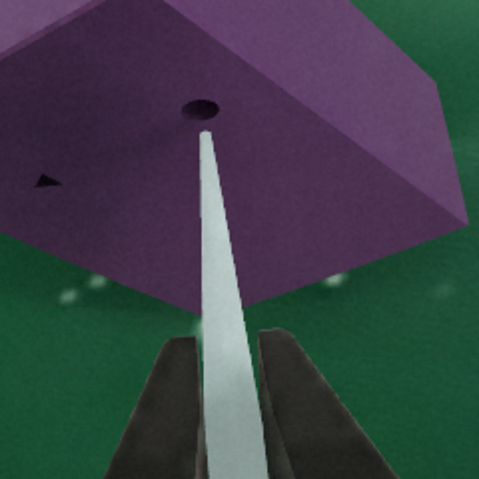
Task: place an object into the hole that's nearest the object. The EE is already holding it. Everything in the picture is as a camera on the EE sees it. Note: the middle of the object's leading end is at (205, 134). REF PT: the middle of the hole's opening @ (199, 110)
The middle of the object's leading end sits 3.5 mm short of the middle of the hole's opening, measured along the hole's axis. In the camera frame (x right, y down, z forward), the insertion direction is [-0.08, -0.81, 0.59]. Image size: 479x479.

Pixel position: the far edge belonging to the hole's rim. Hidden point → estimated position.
(200, 120)

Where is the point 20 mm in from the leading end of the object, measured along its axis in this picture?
(217, 263)

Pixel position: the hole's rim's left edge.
(180, 112)

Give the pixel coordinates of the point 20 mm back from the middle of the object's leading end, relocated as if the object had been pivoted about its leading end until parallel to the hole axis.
(218, 274)

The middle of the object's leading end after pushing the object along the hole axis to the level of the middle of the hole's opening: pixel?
(203, 111)

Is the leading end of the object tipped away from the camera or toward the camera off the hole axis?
away

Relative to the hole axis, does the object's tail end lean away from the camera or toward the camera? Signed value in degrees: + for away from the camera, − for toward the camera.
-8

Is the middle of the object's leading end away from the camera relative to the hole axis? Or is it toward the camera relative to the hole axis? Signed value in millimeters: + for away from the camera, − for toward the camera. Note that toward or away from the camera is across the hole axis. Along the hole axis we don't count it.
0.5

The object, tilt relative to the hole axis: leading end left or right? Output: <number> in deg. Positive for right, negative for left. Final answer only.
0
